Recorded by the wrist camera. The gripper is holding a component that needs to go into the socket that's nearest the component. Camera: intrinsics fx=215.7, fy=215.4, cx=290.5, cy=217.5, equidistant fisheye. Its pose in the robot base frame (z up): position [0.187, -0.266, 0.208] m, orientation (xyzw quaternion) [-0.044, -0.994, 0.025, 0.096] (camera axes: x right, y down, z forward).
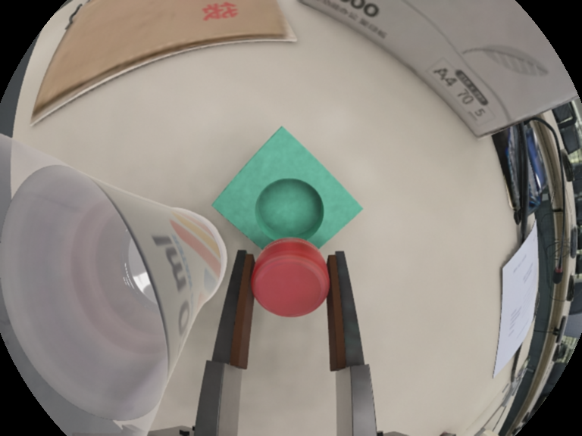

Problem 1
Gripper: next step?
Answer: Swing the component's tail end 4.8° away from the camera, pivoting on its leading end. Move the component 2 mm left and 23 mm toward the camera. Then guide it straight in.
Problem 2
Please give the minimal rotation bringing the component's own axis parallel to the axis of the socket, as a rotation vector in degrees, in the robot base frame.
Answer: [-5, 0, 1]
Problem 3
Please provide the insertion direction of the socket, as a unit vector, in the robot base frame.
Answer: [-0.23, -0.37, -0.90]
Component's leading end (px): [290, 269]
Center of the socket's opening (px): [289, 212]
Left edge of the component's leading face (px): [256, 266]
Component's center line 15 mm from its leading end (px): [290, 286]
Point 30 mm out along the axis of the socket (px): [287, 239]
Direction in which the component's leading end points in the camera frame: [0.02, -0.26, 0.97]
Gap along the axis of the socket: 14 mm
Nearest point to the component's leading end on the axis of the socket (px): [288, 223]
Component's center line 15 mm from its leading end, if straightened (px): [290, 289]
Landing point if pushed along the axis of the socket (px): [291, 254]
